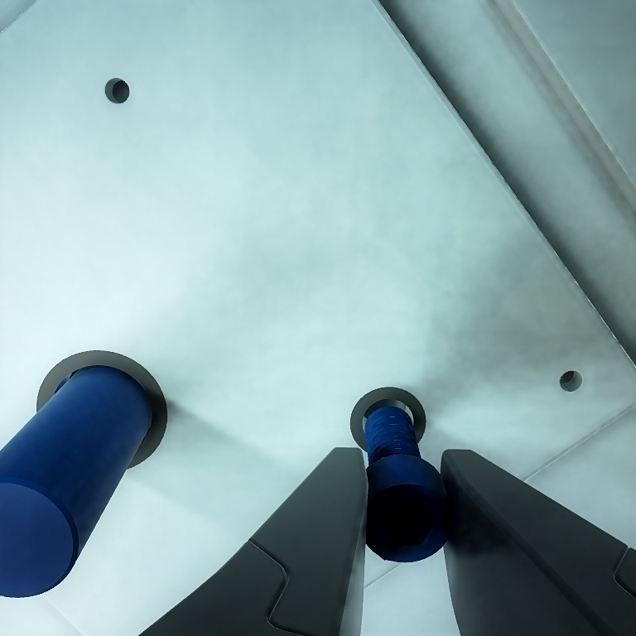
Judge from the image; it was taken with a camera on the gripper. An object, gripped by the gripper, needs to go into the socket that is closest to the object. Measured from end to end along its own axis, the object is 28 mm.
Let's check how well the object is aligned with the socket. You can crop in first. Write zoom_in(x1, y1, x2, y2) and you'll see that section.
zoom_in(300, 370, 460, 530)
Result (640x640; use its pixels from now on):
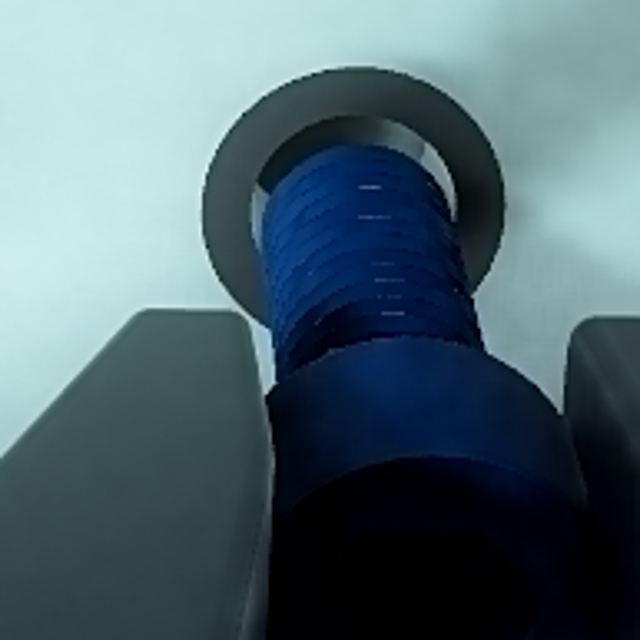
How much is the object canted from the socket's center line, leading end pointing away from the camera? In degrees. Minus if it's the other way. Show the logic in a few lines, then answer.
If it were straight, the object would be seen about 23° from end-on
It's seen about 28° from end-on
Its back end leans 28 - 23 = 5° farther from the camera, so its leading end points closer to the camera
Final answer: -5
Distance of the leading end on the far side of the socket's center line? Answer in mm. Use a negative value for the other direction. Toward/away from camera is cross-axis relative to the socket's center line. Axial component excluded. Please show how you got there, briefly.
Leading end at [354, 223], socket at [353, 211]
Gap along the axis ≈ 1.7 mm
Pushed straight in, it lands at [350, 207]
Its miss has a component of 4.3 px closer to the camera
Scale that way ≈ 21.63 px/mm
Offset = 4.3 / 21.63 = 0.2 mm
Final answer: -0.2
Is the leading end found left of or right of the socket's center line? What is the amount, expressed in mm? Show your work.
Leading end at [354, 223], socket at [353, 211]
Gap along the axis ≈ 1.7 mm
Pushed straight in, it lands at [350, 207]
Its miss has a component of 1.9 px left
Scale that way ≈ 23.29 px/mm
Offset = 1.9 / 23.29 = 0.1 mm
Final answer: left, 0.1 mm
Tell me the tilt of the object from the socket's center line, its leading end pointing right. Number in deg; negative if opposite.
2
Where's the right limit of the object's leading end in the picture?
[448, 202]
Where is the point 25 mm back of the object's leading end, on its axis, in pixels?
[416, 561]
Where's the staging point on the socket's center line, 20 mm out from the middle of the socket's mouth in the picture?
[406, 424]
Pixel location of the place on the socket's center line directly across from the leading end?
[357, 227]
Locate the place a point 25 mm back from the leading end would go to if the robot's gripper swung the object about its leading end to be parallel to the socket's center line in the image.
[425, 509]
